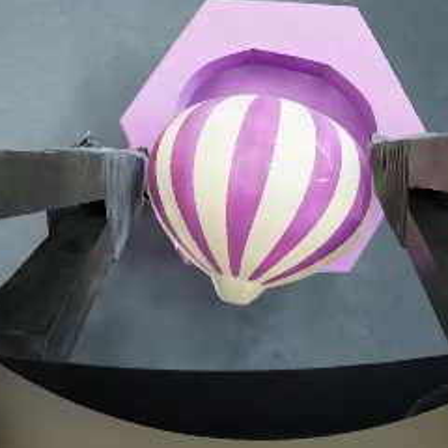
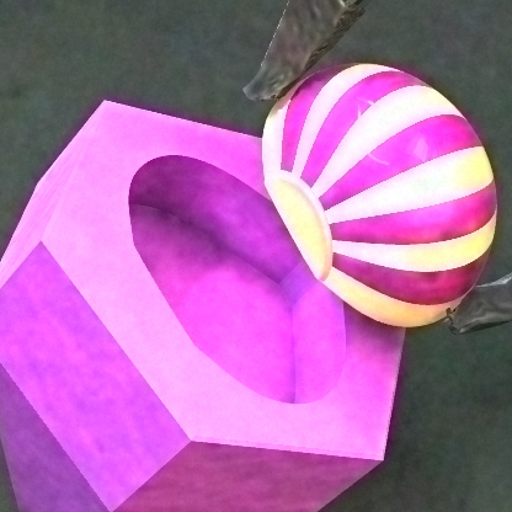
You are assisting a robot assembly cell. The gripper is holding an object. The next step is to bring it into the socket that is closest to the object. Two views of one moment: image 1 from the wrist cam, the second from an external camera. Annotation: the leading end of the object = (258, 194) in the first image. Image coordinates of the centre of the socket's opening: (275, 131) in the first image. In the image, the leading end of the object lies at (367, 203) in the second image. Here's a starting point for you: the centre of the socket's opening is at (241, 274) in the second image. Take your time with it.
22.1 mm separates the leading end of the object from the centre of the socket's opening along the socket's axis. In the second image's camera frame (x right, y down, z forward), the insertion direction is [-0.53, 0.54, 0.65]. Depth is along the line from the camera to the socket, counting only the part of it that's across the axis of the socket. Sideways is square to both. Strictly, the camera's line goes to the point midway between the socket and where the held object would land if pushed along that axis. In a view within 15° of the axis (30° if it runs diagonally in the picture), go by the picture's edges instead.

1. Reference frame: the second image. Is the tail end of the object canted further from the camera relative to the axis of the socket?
No
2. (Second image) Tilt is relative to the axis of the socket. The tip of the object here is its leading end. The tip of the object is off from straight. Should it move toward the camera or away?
toward
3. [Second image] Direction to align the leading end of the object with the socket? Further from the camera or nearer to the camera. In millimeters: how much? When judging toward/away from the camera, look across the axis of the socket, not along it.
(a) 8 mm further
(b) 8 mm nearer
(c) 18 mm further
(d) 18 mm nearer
d
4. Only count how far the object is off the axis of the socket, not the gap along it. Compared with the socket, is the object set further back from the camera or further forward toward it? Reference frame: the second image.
Further back
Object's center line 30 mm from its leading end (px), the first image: (255, 148)
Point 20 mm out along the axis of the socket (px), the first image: (279, 121)
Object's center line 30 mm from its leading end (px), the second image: (441, 133)
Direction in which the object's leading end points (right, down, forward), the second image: [-0.36, 0.39, 0.85]
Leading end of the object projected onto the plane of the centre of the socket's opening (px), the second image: (305, 263)
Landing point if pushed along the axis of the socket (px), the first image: (257, 195)
